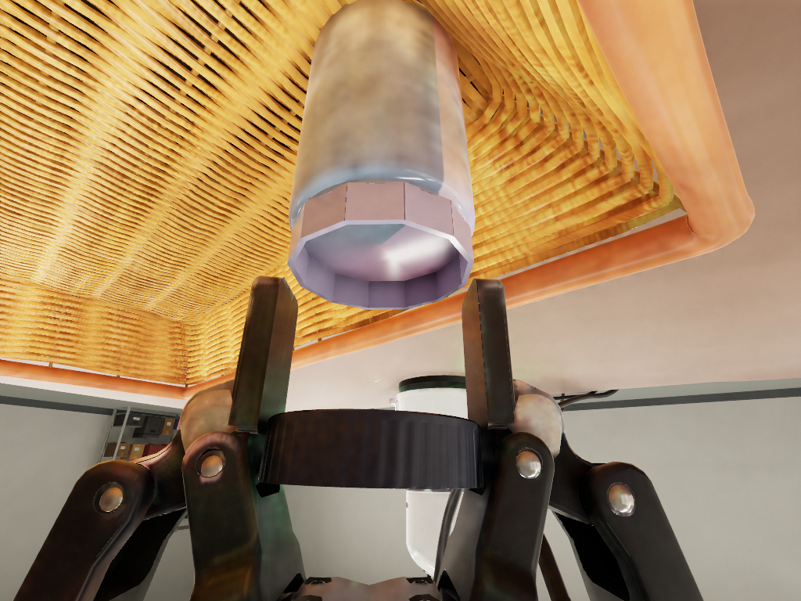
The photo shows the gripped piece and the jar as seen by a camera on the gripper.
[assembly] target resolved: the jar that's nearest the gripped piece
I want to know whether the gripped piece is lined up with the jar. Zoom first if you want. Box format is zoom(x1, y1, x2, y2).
zoom(120, 120, 520, 520)
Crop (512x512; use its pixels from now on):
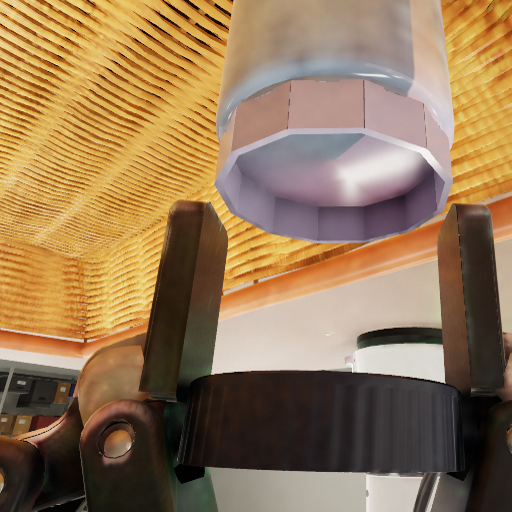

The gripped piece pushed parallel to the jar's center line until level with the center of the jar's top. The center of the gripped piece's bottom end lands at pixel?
(331, 233)

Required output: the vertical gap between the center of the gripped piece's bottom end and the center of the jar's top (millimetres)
33.9

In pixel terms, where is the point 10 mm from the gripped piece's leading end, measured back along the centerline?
(324, 444)

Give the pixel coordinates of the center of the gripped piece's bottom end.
(327, 389)

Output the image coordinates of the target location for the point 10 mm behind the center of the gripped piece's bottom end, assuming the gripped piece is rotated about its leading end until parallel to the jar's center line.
(325, 444)

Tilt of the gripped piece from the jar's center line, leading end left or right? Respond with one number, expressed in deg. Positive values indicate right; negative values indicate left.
+1

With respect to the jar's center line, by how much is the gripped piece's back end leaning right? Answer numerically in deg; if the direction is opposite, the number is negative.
-1

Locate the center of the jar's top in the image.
(335, 198)

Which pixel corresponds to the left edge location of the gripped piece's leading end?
(195, 384)

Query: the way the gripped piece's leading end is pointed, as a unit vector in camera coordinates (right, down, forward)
[0.02, -0.91, 0.42]

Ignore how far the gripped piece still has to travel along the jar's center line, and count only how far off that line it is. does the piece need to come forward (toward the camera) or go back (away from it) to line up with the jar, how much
forward, 16.6 mm

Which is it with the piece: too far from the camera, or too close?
Too far from the camera, 16.6 mm.
